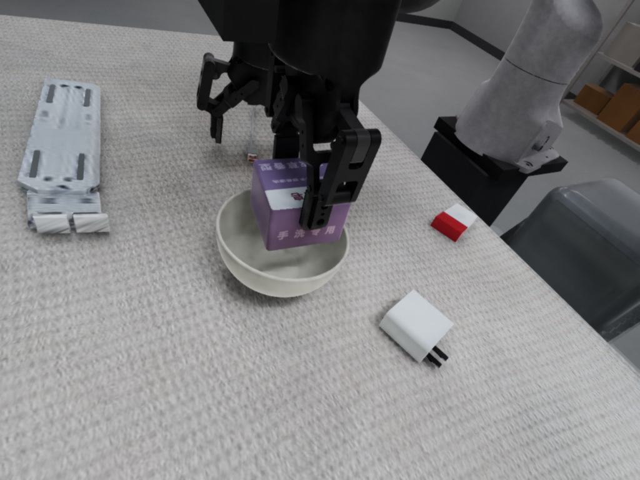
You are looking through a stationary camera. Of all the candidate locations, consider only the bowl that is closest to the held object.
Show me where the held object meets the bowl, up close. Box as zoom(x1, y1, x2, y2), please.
zoom(180, 100, 440, 360)
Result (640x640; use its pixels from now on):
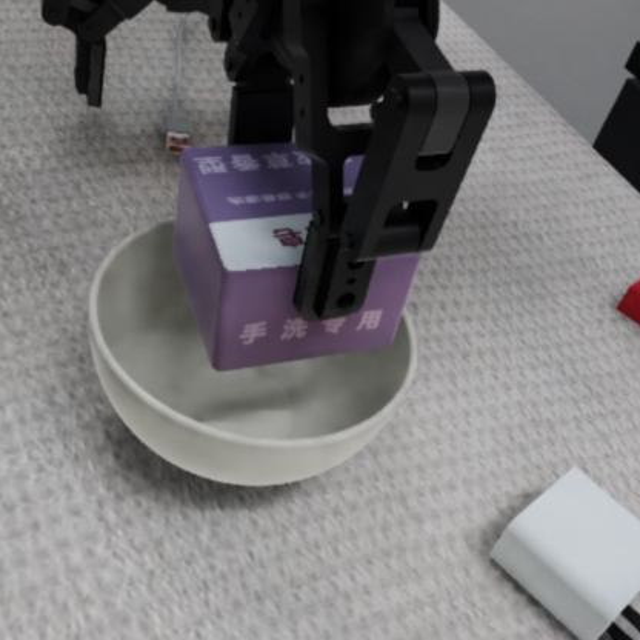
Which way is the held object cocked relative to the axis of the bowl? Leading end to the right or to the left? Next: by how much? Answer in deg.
0°
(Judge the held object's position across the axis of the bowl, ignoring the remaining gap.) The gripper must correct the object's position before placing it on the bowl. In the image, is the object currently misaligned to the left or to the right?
To the right
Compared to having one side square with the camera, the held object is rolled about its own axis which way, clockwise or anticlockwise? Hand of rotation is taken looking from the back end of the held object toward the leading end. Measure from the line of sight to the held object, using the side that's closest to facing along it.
Anticlockwise
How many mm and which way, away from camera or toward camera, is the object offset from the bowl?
7.9 mm away from the camera.
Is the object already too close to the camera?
No
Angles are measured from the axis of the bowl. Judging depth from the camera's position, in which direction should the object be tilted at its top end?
Away from the camera's position
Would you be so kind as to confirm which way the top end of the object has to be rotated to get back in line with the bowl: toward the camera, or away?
Away
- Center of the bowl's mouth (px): (259, 314)
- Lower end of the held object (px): (281, 302)
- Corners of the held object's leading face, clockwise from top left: (164, 256), (336, 241), (397, 347), (214, 375)
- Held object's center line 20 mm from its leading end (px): (292, 262)
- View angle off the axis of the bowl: 48°
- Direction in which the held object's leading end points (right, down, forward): [-0.25, 0.67, 0.70]
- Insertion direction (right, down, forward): [-0.25, 0.70, 0.67]
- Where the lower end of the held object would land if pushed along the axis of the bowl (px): (280, 305)
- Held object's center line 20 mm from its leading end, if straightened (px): (292, 261)
